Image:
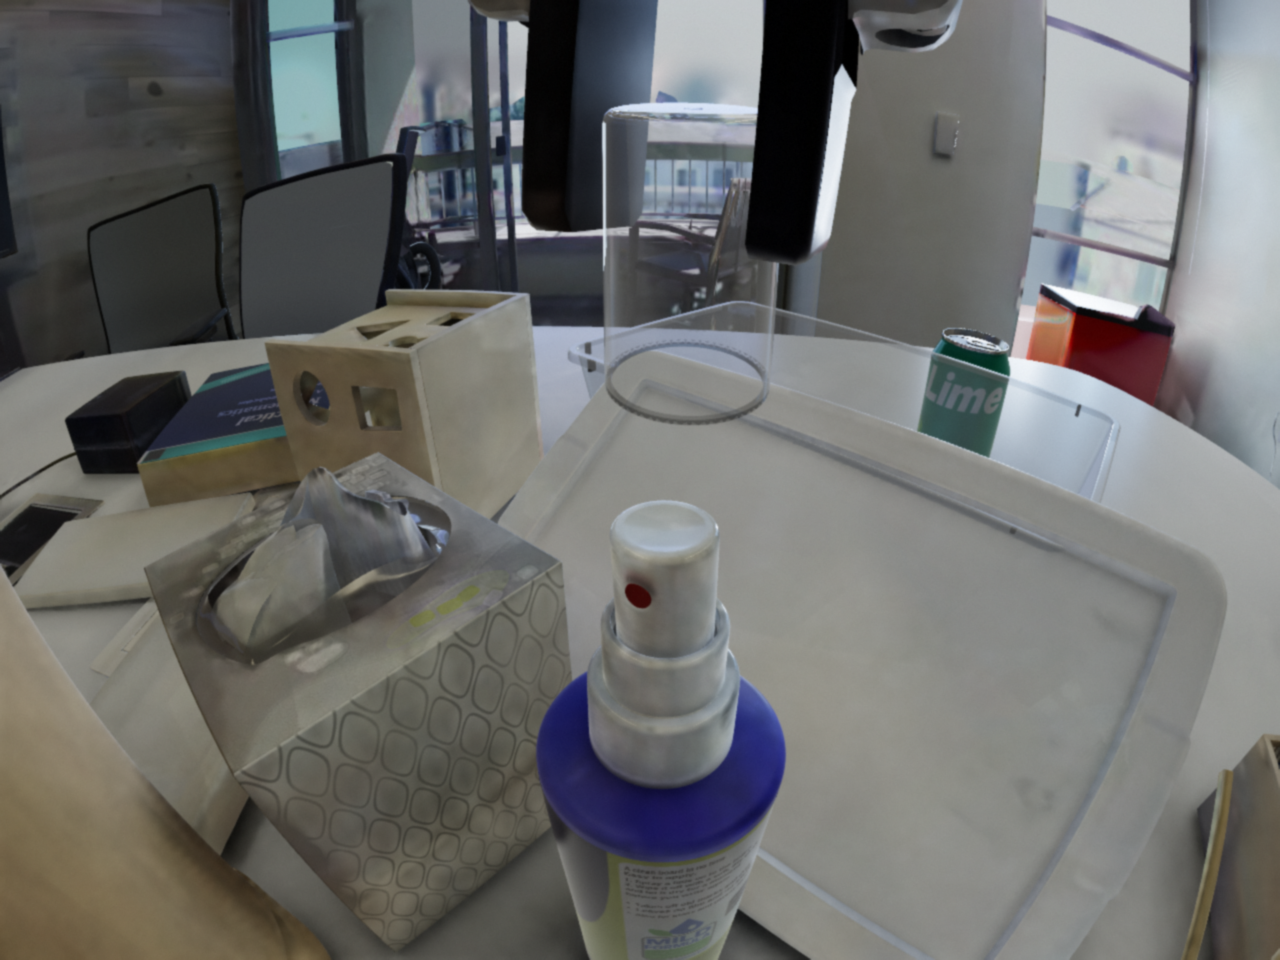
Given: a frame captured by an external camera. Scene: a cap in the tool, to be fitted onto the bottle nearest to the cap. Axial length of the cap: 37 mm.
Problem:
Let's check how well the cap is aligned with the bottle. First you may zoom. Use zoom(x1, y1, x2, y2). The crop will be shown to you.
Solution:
zoom(310, 20, 950, 660)
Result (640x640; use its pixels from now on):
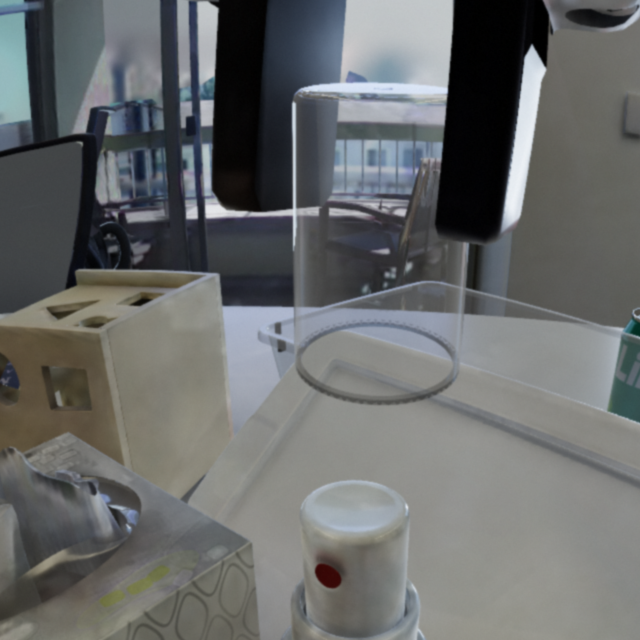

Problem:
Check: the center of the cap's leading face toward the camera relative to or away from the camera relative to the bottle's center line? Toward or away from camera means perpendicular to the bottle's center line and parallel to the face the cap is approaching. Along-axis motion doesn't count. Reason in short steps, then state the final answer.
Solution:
Bottom at (377, 360), bottle at (354, 506)
Gap along the axis ≈ 19.8 mm
Pushed straight on, it lands at (373, 480)
Its miss has a component of 26.9 px away from the camera
Scale that way ≈ 3.69 px/mm
Offset = 26.9 / 3.69 = 7.3 mm
So: Away

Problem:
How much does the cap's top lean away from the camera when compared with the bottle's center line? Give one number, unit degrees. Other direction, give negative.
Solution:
-8

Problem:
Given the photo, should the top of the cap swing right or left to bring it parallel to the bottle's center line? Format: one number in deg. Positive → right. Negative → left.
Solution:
0

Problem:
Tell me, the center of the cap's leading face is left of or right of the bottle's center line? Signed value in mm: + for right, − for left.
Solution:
2.7
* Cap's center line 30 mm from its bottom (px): (382, 144)
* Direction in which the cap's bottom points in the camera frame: [0.01, 0.78, 0.62]
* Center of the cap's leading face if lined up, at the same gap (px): (356, 379)
